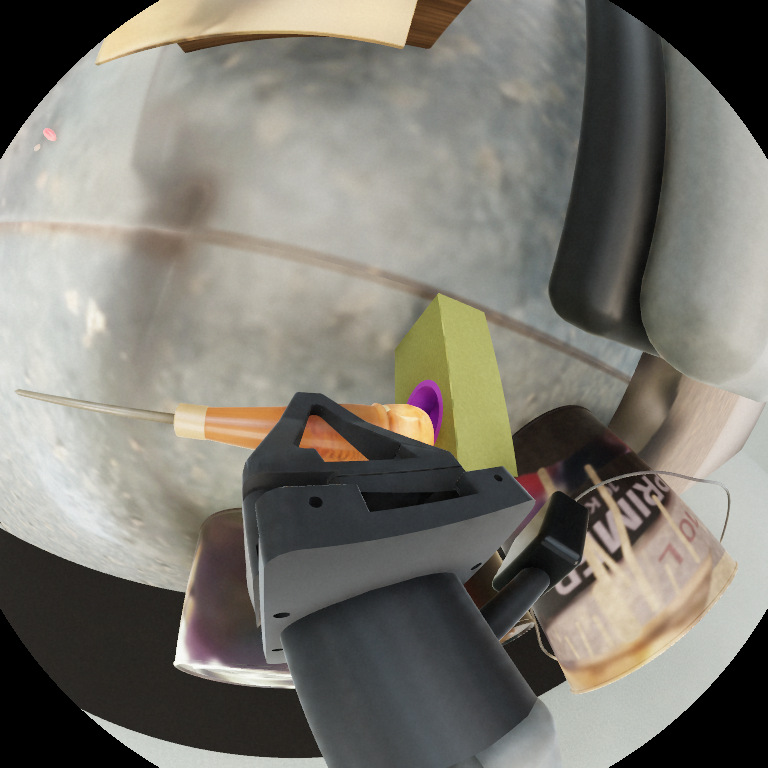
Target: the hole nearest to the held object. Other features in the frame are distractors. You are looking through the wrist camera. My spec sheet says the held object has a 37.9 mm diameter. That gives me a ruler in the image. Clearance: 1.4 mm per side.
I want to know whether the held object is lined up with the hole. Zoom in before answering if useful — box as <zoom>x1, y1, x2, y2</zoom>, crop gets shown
<zoom>100, 300, 440, 640</zoom>
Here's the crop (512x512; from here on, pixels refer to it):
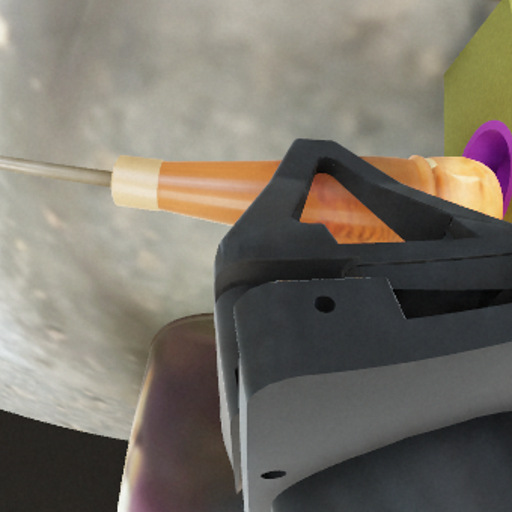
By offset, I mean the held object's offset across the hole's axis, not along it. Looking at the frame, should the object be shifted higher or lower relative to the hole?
Higher
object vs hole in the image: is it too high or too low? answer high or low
low
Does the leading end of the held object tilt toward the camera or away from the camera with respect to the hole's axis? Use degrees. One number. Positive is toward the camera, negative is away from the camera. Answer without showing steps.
-1
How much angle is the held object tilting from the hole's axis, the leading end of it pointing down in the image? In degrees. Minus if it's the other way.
-7
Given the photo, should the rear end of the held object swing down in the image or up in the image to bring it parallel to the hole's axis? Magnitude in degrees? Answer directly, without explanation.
up, 7°
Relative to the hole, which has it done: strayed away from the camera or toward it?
toward
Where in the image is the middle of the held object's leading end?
[483, 209]
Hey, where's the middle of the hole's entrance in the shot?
[481, 180]
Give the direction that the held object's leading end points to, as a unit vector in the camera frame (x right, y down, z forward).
[0.92, 0.11, 0.37]
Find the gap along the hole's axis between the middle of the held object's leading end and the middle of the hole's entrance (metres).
0.001 m
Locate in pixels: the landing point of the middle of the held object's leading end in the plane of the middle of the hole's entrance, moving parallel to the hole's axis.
[486, 210]
